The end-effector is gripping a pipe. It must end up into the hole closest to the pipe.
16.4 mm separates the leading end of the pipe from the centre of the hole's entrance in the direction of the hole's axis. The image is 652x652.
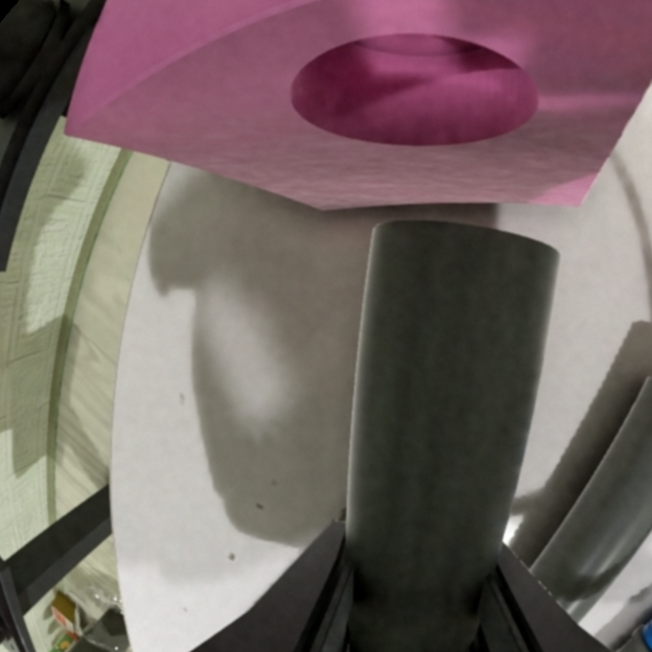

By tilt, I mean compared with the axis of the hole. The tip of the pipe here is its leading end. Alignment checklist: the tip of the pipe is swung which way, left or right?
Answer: right
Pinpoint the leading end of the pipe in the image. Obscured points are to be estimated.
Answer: (467, 240)
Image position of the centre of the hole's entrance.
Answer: (414, 103)
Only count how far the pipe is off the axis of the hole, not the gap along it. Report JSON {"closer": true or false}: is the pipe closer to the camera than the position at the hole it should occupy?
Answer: {"closer": false}
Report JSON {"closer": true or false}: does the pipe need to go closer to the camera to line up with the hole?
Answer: {"closer": true}
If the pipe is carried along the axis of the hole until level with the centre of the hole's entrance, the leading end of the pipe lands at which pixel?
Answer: (469, 134)
